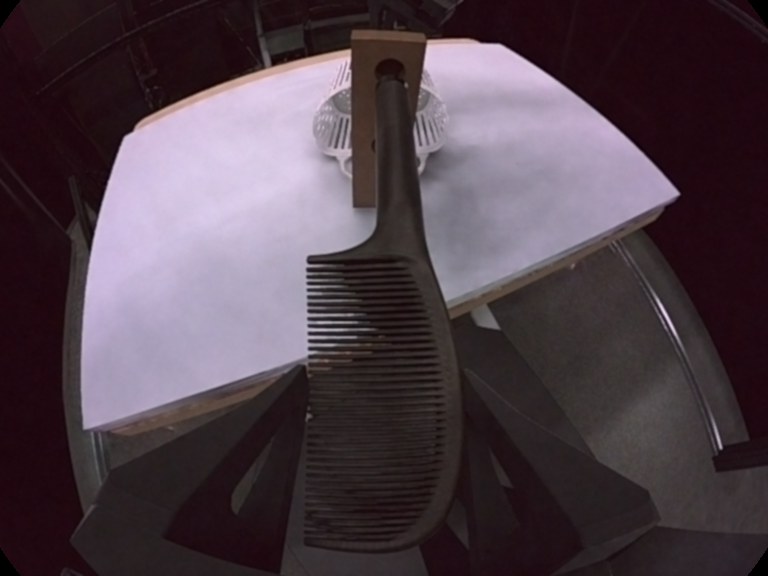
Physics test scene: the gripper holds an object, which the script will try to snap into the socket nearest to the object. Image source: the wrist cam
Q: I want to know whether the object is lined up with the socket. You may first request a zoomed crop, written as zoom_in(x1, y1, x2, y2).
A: zoom_in(310, 10, 470, 170)
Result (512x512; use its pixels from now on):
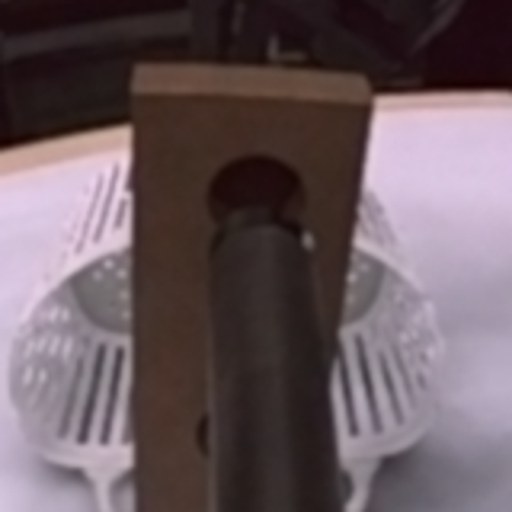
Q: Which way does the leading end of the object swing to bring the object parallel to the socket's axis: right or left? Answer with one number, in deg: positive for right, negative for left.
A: -1
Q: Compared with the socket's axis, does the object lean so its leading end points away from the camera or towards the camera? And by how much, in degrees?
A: Towards, 4°
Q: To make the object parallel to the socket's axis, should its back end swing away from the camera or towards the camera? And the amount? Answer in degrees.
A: Towards, 4°
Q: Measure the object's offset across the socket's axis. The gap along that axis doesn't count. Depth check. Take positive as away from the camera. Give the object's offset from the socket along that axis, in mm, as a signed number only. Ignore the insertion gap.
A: -2
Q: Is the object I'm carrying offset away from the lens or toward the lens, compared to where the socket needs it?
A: It's offset toward the lens.
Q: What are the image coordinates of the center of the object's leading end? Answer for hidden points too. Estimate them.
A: (259, 246)
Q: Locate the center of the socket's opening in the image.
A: (256, 198)
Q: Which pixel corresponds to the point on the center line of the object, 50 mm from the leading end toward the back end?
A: (273, 419)
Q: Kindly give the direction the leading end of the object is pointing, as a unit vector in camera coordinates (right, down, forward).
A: [-0.03, -0.92, 0.39]
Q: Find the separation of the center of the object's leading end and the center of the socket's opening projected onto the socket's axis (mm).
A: 27 mm
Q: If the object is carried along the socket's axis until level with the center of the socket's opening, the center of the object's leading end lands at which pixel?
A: (253, 189)
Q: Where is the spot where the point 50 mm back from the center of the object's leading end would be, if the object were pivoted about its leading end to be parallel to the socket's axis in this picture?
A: (275, 398)
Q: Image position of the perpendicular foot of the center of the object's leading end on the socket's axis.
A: (263, 257)
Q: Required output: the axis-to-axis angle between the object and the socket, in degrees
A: 4°
